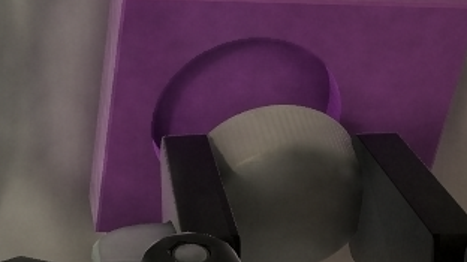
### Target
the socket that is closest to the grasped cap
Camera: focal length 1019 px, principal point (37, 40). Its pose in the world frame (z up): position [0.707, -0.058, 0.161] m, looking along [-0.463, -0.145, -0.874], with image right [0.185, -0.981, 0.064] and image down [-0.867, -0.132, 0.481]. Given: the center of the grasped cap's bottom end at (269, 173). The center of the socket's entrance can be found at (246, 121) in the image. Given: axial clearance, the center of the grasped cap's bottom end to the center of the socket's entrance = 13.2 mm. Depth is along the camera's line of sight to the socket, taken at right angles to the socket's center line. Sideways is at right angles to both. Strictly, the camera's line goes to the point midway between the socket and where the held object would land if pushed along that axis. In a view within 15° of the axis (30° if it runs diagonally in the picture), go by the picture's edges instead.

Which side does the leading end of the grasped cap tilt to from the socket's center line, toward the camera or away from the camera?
Toward

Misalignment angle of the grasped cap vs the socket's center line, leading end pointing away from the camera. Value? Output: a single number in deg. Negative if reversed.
-3
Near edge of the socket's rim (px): (213, 47)

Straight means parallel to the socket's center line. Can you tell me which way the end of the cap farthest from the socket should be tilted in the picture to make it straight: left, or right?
Right

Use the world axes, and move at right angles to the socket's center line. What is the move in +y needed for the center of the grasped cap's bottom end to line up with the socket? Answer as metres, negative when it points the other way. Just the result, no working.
0.001

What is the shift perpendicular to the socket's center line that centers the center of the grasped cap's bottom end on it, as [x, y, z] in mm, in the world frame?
[1.6, 1.2, 0.0]
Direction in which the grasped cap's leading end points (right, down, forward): [-0.04, -0.53, 0.84]

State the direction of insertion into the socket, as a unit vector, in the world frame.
[0.00, 0.00, -1.00]

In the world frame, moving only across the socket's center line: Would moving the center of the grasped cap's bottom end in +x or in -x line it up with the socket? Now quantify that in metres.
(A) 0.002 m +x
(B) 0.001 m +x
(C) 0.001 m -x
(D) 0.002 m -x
A
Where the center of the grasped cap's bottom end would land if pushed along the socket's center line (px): (250, 129)
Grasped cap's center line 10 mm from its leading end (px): (284, 214)
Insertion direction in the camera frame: [-0.06, -0.48, 0.87]
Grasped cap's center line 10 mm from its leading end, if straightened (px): (286, 211)

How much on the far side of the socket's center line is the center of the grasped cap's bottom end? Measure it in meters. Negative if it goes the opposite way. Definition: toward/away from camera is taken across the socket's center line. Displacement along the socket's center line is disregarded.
0.002

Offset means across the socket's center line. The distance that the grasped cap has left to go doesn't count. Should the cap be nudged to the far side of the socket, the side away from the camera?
No
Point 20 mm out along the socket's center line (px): (276, 190)
